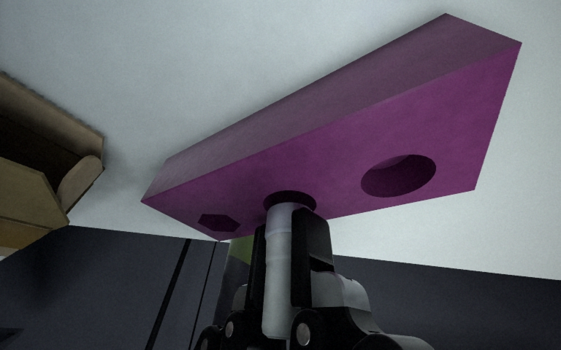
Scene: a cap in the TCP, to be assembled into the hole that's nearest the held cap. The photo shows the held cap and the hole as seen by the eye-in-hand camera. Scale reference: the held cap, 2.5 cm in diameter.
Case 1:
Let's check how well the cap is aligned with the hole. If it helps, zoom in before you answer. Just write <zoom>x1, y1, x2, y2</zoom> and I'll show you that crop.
<zoom>140, 80, 410, 350</zoom>
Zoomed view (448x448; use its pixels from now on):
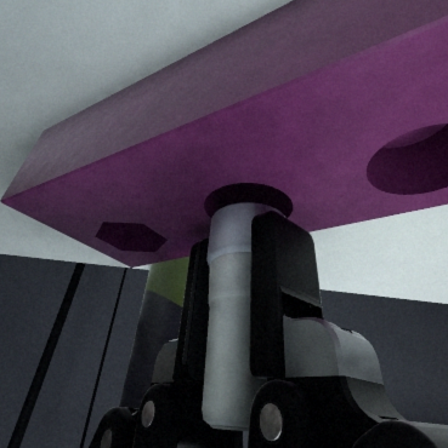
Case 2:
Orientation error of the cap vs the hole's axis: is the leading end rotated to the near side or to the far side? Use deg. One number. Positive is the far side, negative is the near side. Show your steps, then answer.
If it were straight, the cap would be seen about 61° from end-on
It's seen about 61° from end-on
Its back end leans 61 - 61 = 0°
Answer: 0
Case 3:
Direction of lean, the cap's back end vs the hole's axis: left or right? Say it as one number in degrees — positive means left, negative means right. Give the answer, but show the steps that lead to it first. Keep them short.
Leading end at x=249, y=222
50 mm back along its center line: x=243, y=420
If it were straight, that would be at x=246, y=420
The difference has a component of 2.9 px left
At about 4.45 px/mm, that's 2.9 / 4.45 = 0.7 mm
Its back end leans asin(0.7 / 50) = 1° that way, so its leading end points right
Answer: 1
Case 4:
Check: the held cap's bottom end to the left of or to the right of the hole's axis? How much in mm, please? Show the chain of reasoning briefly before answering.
Leading end at x=249, y=222, hole at x=248, y=208
Gap along the axis ≈ 2.5 mm
Pushed straight in, it lands at x=249, y=215
Its miss has a component of 1.5 px right
Scale that way ≈ 3.05 px/mm
Offset = 1.5 / 3.05 = 0.5 mm
Answer: 0.5 mm right
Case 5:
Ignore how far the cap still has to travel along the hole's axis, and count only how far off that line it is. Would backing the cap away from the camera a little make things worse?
Yes
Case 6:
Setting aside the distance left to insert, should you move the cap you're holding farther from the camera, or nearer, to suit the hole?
Nearer
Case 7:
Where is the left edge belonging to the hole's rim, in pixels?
x=204, y=207
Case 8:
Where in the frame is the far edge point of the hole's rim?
x=247, y=229
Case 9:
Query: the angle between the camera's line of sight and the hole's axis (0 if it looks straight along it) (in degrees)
59
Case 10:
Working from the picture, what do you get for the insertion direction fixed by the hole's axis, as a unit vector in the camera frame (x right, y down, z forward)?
[0.05, -0.76, 0.65]
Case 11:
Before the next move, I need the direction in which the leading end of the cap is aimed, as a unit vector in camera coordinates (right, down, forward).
[0.06, -0.76, 0.65]
